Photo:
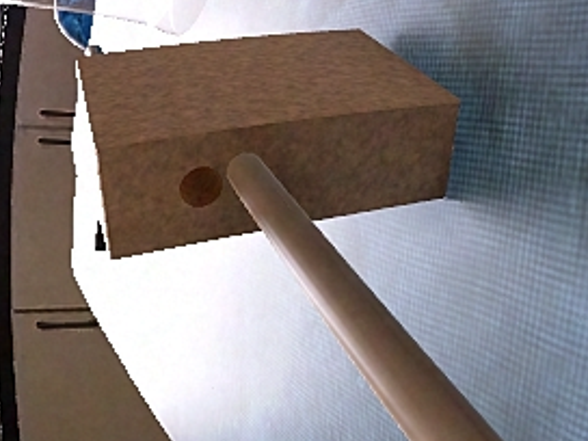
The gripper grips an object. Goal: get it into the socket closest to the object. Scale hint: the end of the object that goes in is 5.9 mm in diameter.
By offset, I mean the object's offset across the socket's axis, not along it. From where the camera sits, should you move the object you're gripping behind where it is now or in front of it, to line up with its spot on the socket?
Behind

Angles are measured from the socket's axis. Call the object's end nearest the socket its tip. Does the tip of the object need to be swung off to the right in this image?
Yes.

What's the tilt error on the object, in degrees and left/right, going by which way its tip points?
2.4° left

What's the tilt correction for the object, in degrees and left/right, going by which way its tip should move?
2.4° right

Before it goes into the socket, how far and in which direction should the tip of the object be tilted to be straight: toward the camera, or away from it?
2.0° away from the camera

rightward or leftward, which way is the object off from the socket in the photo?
rightward

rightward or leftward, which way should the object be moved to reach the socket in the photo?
leftward
